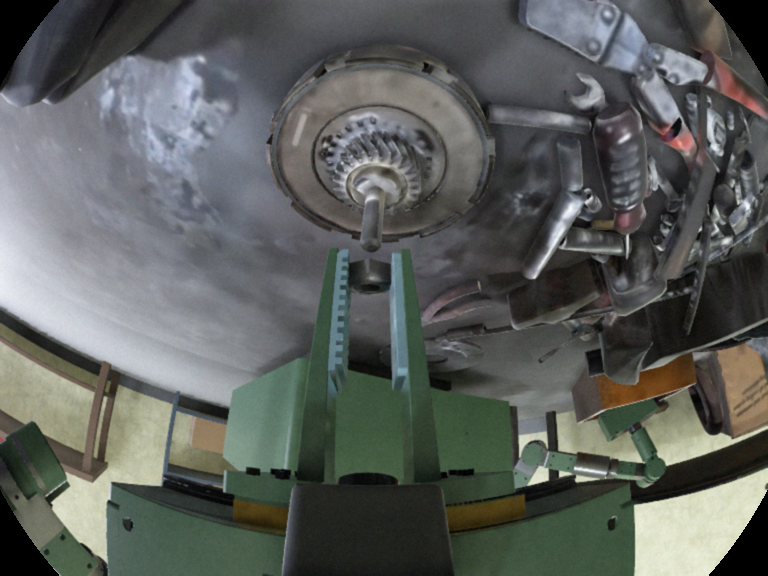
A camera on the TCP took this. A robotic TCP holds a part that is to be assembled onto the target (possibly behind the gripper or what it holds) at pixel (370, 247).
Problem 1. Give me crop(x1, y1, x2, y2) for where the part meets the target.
crop(320, 220, 420, 320)
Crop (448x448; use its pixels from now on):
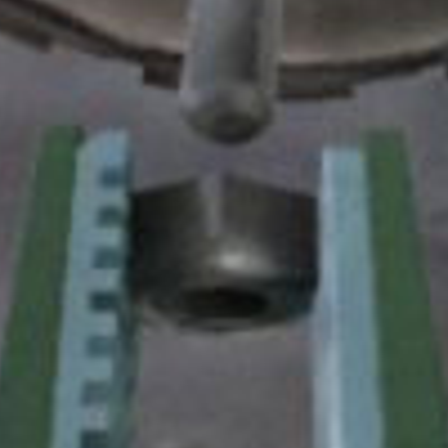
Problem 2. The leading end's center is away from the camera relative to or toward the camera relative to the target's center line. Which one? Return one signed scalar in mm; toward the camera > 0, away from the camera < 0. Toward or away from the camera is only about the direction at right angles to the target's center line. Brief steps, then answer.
Leading end at (221, 218), target at (224, 123)
Gap along the axis ≈ 11.2 mm
Pushed straight on, it lands at (230, 120)
Its miss has a component of 3.4 px toward the camera
Scale that way ≈ 6.63 px/mm
Offset = 3.4 / 6.63 = 0.5 mm
Answer: 0.5
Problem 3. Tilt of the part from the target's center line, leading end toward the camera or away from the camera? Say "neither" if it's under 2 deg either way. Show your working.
If it were straight, the part would be seen about 56° from end-on
It's seen about 67° from end-on
Its back end leans 67 - 56 = 11° away from the camera, so its leading end points toward the camera
Answer: Toward
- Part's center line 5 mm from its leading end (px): (220, 271)
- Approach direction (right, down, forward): [0.05, -0.86, 0.51]
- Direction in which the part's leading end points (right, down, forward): [-0.01, -0.94, 0.33]
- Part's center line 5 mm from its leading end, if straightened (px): (216, 266)
